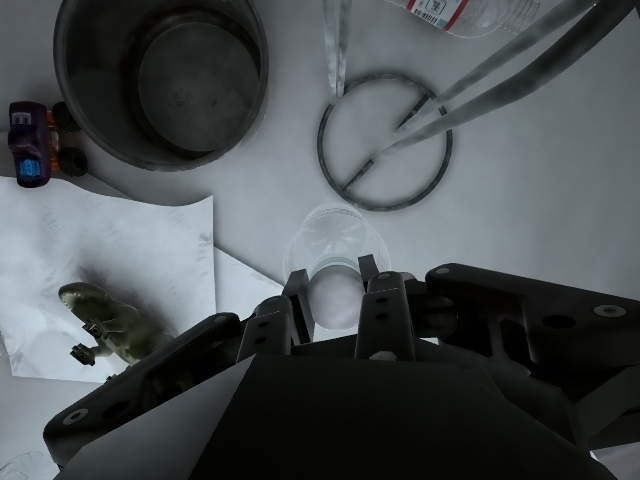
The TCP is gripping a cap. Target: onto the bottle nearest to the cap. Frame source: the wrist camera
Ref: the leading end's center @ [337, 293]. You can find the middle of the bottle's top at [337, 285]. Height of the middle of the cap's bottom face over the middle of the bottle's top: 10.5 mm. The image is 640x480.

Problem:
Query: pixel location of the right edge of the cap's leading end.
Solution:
[367, 291]
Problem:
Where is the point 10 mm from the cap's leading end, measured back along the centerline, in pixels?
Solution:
[337, 302]
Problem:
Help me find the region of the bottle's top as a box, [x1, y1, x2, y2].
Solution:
[308, 257, 366, 313]
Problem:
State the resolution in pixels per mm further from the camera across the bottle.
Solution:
2.0
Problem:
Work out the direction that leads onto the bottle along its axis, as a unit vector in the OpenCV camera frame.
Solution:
[0.02, -0.16, 0.99]
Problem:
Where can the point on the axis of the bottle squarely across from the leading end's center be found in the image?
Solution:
[338, 292]
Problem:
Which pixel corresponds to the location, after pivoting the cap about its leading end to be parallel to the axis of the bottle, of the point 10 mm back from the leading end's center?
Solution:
[338, 300]
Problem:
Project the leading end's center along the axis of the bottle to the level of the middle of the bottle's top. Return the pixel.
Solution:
[336, 286]
